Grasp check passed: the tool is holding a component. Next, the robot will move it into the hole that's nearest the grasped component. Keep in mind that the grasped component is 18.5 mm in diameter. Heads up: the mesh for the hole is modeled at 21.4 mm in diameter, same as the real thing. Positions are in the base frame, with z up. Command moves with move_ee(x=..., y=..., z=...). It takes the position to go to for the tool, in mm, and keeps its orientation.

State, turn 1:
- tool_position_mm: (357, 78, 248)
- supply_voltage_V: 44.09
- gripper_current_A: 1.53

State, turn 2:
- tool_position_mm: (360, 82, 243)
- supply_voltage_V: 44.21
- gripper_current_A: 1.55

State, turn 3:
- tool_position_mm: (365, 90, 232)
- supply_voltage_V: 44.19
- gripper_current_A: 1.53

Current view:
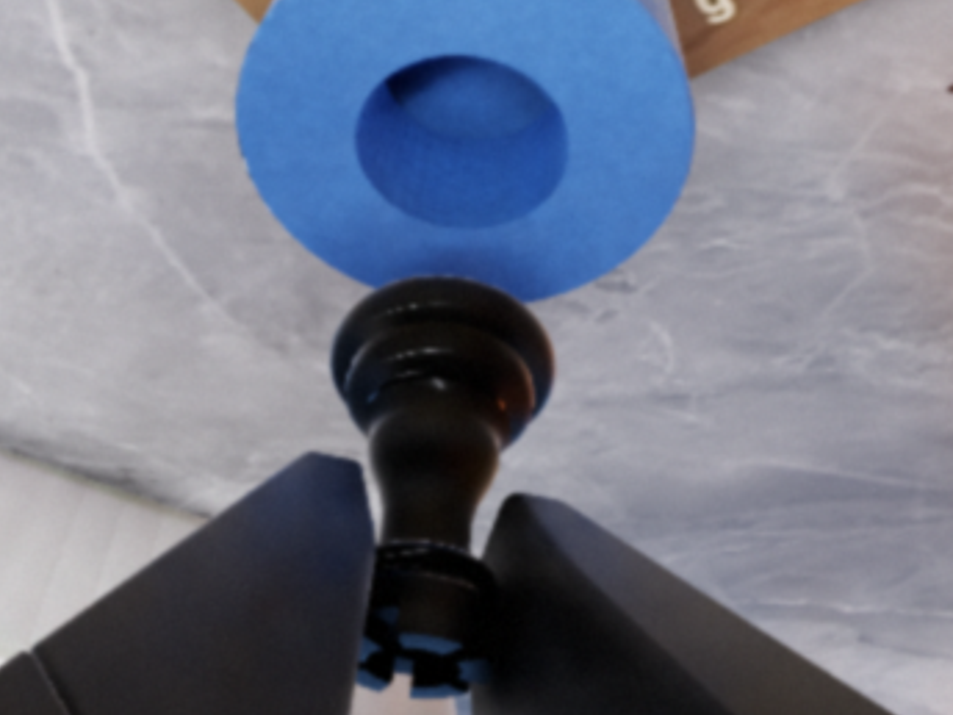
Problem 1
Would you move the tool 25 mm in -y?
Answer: move_ee(x=365, y=65, z=232)

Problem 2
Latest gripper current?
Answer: 1.53 A

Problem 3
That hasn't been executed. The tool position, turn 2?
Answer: (360, 82, 243)
